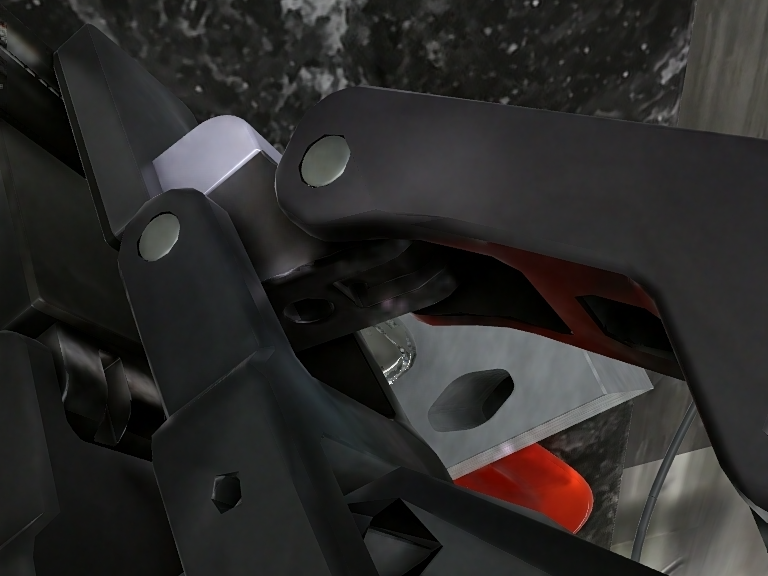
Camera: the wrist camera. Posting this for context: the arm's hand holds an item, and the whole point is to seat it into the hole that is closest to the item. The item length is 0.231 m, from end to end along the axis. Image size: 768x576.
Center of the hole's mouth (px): [469, 400]
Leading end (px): [392, 376]
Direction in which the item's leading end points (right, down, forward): [0.51, 0.47, 0.72]
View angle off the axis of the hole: 23.5 deg
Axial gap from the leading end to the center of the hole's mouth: 1.8 cm
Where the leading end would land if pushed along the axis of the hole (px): [428, 375]
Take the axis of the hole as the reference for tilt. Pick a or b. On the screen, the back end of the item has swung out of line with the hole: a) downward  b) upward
b
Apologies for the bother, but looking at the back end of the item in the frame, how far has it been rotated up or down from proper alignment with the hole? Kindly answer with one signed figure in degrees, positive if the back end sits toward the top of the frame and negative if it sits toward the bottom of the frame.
+24.2°
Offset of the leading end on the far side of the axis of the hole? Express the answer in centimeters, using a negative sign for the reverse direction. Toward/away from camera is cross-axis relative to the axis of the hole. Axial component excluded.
+1.0
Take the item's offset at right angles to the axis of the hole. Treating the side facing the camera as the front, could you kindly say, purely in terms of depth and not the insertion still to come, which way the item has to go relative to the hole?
Toward the front
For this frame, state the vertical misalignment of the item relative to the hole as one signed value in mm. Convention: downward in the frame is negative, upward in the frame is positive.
+6 mm
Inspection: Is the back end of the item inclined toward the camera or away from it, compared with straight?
The back end is inclined 2.9° away from the camera.
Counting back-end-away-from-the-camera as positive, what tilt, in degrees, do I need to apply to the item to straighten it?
-2.9 degrees
